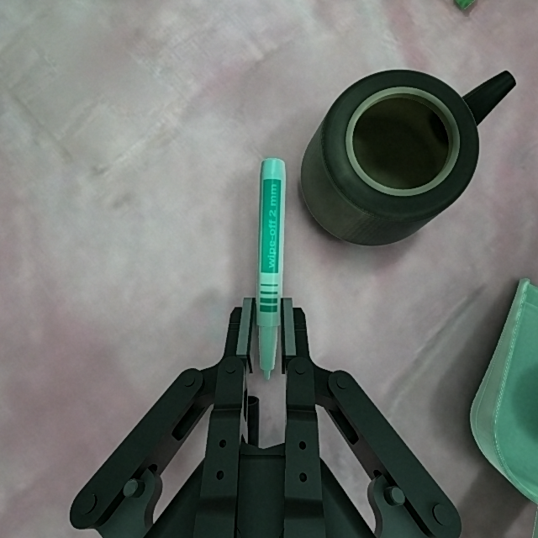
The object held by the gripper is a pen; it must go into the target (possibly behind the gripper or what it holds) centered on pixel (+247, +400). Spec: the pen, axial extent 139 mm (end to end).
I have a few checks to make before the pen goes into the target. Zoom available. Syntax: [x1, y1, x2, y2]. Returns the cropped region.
[220, 310, 340, 430]
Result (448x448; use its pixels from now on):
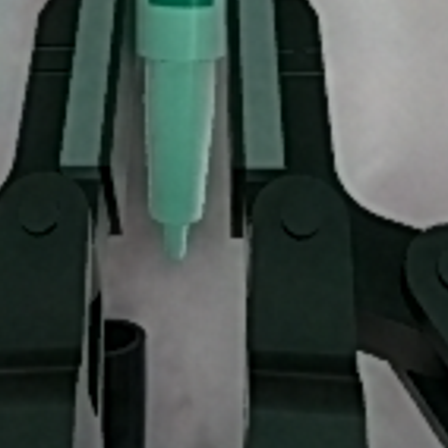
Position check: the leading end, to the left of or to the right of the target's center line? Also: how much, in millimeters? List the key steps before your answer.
Leading end at (174, 258), target at (103, 336)
Gap along the axis ≈ 18.3 mm
Pushed straight in, it lands at (177, 366)
Its miss has a component of 73.5 px to the right
Scale that way ≈ 5.61 px/mm
Offset = 73.5 / 5.61 = 13.1 mm
Answer: right, 13.1 mm
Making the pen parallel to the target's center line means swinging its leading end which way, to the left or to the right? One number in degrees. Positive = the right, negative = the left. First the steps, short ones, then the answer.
Leading end at (174, 258)
30 mm back along its center line: (179, 89)
If it were straight, that would be at (170, 84)
The difference has a component of 8.2 px to the right
At about 5.76 px/mm, that's 8.2 / 5.76 = 1.4 mm
Its back end leans asin(1.4 / 30) = 3° that way, so its leading end points to the left
Answer: 3
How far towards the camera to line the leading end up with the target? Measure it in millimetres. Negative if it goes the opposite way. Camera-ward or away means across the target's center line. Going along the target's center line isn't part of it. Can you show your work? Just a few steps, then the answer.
Leading end at (174, 258), target at (103, 336)
Gap along the axis ≈ 18.3 mm
Pushed straight in, it lands at (177, 366)
Its miss has a component of 33.0 px nearer to the camera
Scale that way ≈ 2.64 px/mm
Offset = 33.0 / 2.64 = 12.5 mm
Answer: -12.5
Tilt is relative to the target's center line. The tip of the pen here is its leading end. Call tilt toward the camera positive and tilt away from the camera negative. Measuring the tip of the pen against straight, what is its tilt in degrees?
-6°
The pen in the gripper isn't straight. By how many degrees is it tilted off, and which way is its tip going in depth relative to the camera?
6°, tip away from the camera
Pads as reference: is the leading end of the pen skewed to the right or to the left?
left
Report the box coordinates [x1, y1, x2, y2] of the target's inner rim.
[70, 322, 136, 352]
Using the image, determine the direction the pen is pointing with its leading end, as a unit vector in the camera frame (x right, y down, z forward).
[-0.03, 1.00, 0.05]
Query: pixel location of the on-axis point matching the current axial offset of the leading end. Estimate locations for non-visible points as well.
(101, 236)
